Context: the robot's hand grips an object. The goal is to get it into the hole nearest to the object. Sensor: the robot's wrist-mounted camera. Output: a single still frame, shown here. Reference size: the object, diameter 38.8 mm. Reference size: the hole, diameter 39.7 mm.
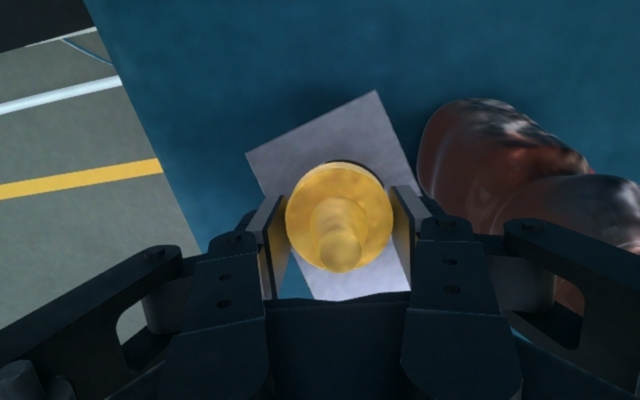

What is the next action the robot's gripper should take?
Swing the object's tail end 4° to the left and 6° toward the top of the picture, pivoting on its leading end. Move the object 1 mm to the right. Then slide it straight in.
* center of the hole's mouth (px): (341, 207)
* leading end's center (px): (338, 209)
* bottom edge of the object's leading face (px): (338, 254)
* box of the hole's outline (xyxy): [294, 159, 389, 252]
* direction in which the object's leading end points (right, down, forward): [0.04, -0.25, 0.97]
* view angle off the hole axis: 10°
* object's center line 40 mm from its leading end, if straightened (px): (329, 232)
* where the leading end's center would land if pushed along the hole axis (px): (339, 206)
